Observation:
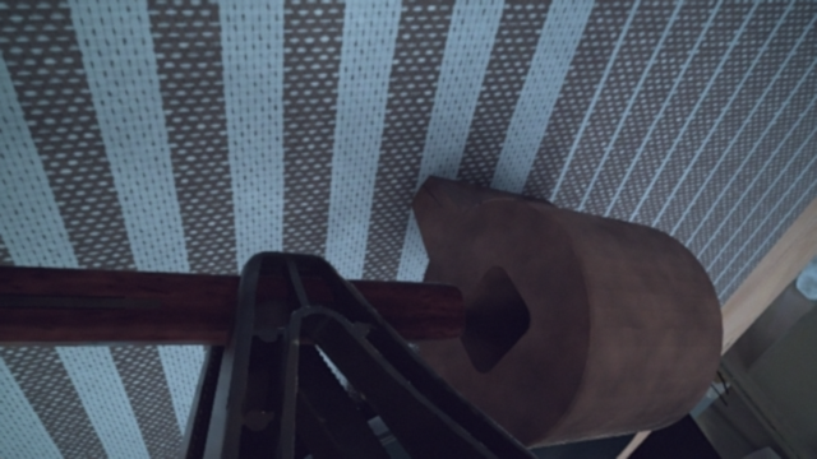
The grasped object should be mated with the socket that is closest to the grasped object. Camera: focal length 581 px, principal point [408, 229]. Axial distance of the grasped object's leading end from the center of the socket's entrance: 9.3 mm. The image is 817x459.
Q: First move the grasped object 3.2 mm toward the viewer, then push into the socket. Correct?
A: Not yet. Roll the grasped object 32.1° anticlockwise, as seen from its back end. Then make that move, and push it straight in.
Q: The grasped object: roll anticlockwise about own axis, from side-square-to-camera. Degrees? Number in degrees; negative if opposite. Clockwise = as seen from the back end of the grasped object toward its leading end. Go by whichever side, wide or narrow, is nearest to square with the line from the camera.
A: 7.5
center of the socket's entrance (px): [489, 319]
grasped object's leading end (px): [445, 314]
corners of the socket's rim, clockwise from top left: [497, 257], [536, 321], [480, 381], [449, 318]
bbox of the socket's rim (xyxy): [449, 257, 536, 381]
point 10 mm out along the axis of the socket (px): [452, 318]
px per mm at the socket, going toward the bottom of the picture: 4.8
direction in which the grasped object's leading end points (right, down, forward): [0.81, 0.10, 0.58]
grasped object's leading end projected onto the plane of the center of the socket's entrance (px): [479, 315]
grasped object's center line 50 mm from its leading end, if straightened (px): [197, 304]
